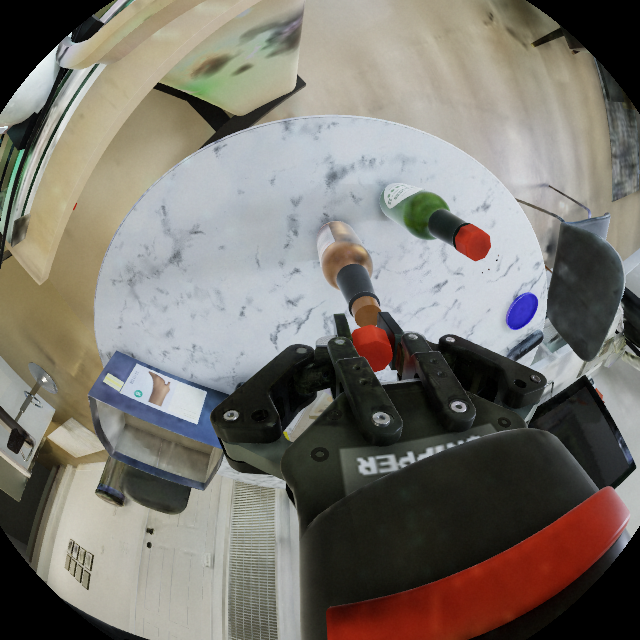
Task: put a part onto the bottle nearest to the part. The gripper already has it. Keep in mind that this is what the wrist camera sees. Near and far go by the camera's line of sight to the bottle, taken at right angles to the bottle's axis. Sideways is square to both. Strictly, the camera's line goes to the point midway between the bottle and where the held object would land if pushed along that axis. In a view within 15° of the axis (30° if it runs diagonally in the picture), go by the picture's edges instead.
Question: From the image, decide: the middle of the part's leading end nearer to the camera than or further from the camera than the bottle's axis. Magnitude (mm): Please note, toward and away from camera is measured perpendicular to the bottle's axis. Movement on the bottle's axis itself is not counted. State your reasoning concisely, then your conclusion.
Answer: Leading end at (367, 342), bottle at (368, 316)
Gap along the axis ≈ 35.8 mm
Pushed straight on, it lands at (356, 309)
Its miss has a component of 11.2 px nearer to the camera
Scale that way ≈ 1.17 px/mm
Offset = 11.2 / 1.17 = 9.6 mm
=> nearer, 9.6 mm

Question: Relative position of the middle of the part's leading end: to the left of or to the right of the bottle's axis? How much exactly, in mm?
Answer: left, 6.3 mm
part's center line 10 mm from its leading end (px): (370, 353)
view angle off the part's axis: 38°
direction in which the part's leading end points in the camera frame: [-0.06, -0.50, 0.86]
